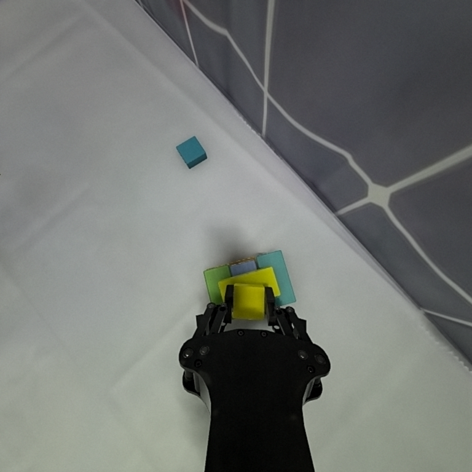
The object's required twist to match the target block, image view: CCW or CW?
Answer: CCW

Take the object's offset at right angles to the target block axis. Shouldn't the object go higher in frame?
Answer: Yes

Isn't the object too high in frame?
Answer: No

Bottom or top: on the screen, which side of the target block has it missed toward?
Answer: bottom
